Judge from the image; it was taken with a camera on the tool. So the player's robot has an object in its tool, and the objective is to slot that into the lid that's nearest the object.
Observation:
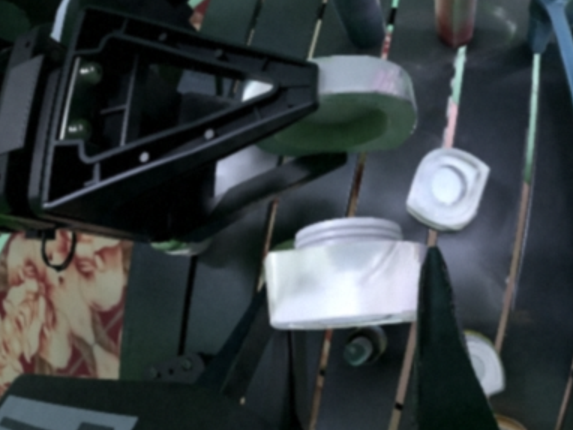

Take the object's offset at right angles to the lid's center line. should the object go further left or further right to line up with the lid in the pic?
further left

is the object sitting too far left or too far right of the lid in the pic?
too far right

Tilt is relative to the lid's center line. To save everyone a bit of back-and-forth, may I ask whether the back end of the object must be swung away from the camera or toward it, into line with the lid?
Away

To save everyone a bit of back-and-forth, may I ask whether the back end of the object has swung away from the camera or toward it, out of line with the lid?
Toward

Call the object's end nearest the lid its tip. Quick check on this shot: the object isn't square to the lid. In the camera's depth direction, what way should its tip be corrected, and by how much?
Toward the camera, 7°

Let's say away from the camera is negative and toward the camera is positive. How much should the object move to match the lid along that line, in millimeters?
+14.1 mm

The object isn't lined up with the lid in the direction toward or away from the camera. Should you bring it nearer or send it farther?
Nearer

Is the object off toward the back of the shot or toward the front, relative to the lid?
Toward the back
